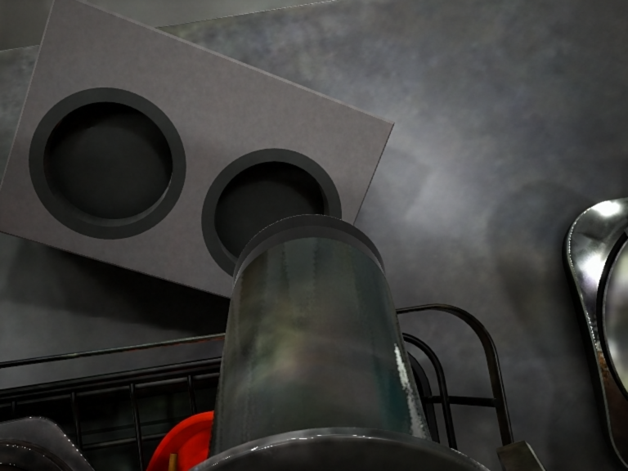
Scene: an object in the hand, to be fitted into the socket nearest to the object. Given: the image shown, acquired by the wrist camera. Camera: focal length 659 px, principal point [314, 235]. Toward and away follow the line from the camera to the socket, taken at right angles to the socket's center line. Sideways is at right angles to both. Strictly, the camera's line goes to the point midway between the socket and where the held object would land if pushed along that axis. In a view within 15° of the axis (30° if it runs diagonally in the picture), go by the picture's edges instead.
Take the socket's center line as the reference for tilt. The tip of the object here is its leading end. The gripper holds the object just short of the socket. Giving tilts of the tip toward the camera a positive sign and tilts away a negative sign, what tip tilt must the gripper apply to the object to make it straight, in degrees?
-4.9°
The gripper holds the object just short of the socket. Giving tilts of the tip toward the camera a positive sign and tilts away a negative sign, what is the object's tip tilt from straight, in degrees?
+4.9°
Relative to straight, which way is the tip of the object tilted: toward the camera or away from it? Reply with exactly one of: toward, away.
toward
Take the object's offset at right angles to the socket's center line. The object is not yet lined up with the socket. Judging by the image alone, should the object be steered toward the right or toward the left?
Toward the left
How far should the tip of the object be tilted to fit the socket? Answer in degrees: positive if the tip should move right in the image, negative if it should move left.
-11.5°
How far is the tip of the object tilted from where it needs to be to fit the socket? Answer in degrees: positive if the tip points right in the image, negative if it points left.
+11.5°
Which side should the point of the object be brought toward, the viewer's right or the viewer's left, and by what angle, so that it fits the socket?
The viewer's left, 11.5°
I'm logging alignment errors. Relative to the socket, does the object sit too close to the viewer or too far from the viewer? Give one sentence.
It sits too far from the viewer.
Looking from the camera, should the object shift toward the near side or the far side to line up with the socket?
Near side
